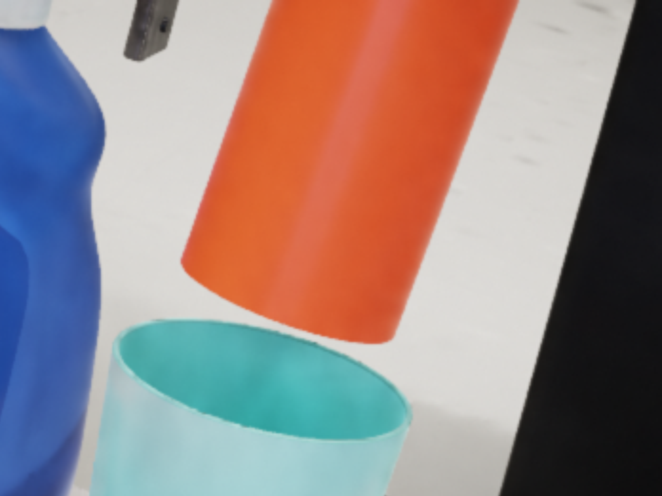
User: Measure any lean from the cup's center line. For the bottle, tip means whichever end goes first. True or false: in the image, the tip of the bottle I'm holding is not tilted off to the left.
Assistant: False
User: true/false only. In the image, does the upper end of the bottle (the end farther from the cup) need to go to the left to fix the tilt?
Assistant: true
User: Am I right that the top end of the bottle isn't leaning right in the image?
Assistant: No
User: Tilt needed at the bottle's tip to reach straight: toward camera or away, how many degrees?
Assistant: Away, 5°
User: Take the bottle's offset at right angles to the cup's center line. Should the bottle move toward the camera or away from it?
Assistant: away
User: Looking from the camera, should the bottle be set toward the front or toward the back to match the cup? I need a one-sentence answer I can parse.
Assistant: It should be set toward the back.
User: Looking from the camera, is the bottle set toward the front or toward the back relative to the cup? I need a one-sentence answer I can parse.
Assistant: It is set toward the front.
